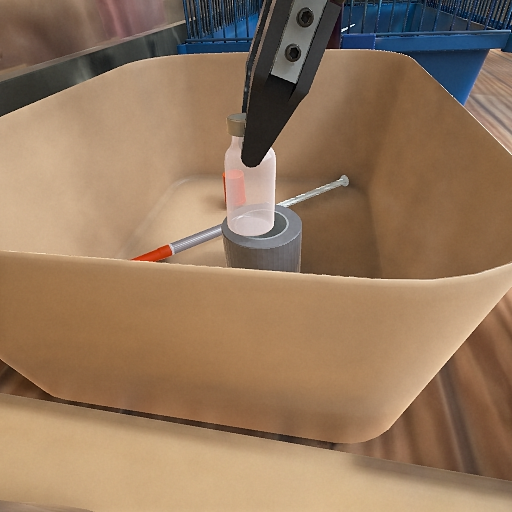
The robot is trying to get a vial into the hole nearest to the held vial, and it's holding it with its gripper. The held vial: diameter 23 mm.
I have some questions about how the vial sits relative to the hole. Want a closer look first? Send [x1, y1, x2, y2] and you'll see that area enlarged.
[170, 150, 310, 290]
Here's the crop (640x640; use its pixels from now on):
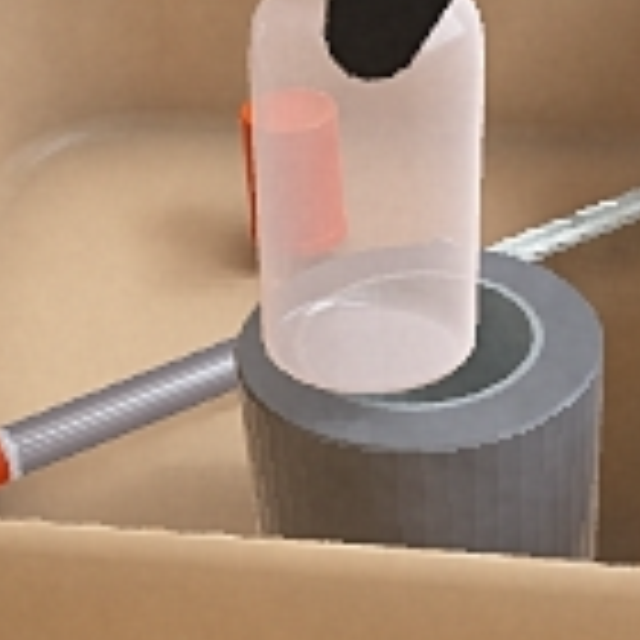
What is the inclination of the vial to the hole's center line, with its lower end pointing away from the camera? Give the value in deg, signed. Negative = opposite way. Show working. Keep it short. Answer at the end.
If it were straight, the vial would be seen about 56° from end-on
It's seen about 63° from end-on
Its top leans 63 - 56 = 7° away from the camera, so its lower end points toward the camera
Answer: -7
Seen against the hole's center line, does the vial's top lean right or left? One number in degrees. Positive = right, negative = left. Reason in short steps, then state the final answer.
Lower end at (369, 348)
20 mm back along its center line: (367, 175)
If it were straight, that would be at (357, 184)
The difference has a component of 10.2 px right
At about 9.8 px/mm, that's 10.2 / 9.8 = 1.0 mm
Its top leans asin(1.0 / 20) = 3° that way, so its lower end points left
Answer: +3
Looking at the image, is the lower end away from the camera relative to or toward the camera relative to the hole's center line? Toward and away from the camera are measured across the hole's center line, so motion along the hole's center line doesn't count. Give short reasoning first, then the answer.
Lower end at (369, 348), hole at (418, 336)
Gap along the axis ≈ 2.8 mm
Pushed straight in, it lands at (370, 369)
Its miss has a component of 30.4 px toward the camera
Scale that way ≈ 5.02 px/mm
Offset = 30.4 / 5.02 = 6.1 mm
Answer: Toward
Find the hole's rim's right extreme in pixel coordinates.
(533, 329)
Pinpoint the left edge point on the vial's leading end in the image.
(264, 350)
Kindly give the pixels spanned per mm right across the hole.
8.8
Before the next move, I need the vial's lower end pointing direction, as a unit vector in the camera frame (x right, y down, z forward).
[0.00, 0.84, 0.54]
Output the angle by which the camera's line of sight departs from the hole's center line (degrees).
56°
